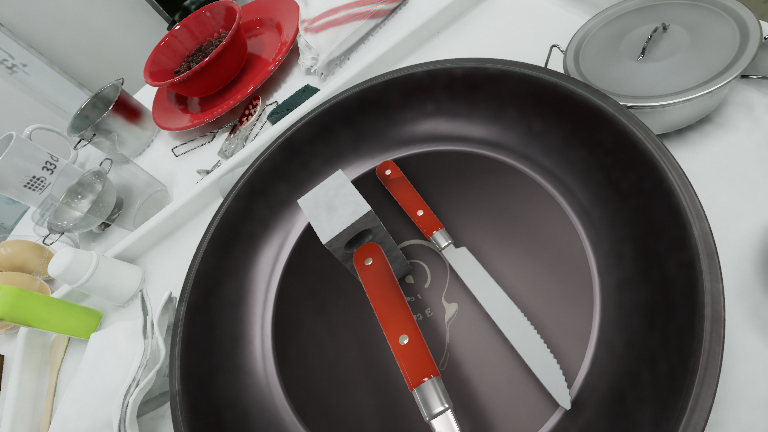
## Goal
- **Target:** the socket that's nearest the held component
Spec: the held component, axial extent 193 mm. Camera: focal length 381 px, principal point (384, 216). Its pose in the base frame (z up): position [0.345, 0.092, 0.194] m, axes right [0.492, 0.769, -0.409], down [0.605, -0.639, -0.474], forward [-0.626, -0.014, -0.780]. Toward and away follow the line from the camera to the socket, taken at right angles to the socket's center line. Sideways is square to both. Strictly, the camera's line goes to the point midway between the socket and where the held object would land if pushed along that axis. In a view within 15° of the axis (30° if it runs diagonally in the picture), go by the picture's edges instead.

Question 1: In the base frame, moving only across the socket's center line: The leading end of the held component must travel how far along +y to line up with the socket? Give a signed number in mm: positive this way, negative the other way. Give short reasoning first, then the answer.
Move right ≈ -0.2 mm, along [0.00, 0.99, -0.13]
Move farther from the camera ≈ -3.8 mm, along [0.00, -0.13, -0.99]
y: -0.2 × 0.99 + -3.8 × -0.13 = 0.3 mm
=> 0.3
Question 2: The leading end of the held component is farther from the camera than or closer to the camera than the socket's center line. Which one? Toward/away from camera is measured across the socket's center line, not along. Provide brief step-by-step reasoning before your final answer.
Leading end at (363, 246), socket at (358, 240)
Gap along the axis ≈ 2.6 mm
Pushed straight in, it lands at (361, 243)
Its miss has a component of 4.1 px farther from the camera
Scale that way ≈ 1.07 px/mm
Offset = 4.1 / 1.07 = 3.8 mm
=> farther
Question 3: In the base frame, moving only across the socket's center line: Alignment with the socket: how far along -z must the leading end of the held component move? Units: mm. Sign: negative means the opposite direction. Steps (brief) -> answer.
Move right ≈ -0.2 mm, along [0.00, 0.99, -0.13]
Move farther from the camera ≈ -3.8 mm, along [0.00, -0.13, -0.99]
z: -0.2 × -0.13 + -3.8 × -0.99 = 3.8 mm
=> -3.8
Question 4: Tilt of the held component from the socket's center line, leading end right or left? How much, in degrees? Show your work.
Leading end at (363, 246)
50 mm back along its center line: (395, 315)
If it were straight, that would be at (410, 313)
The difference has a component of 13.1 px left
At about 2.07 px/mm, that's 13.1 / 2.07 = 6.3 mm
Its tail end leans asin(6.3 / 50) = 7° that way, so its leading end points right
=> right, 7 degrees
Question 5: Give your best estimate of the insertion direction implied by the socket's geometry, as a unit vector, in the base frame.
[-1.00, 0.00, 0.00]
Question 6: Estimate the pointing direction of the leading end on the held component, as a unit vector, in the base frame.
[-0.98, 0.11, -0.14]
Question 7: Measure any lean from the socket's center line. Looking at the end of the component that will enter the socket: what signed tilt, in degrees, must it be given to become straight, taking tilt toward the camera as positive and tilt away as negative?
7°
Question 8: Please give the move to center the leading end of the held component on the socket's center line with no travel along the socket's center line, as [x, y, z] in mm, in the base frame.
[0.0, 0.3, 3.8]
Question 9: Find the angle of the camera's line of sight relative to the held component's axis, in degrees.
46 degrees
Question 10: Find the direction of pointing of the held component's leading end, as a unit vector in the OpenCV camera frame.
[-0.34, -0.60, 0.72]
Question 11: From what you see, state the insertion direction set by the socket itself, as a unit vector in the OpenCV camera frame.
[-0.49, -0.61, 0.63]
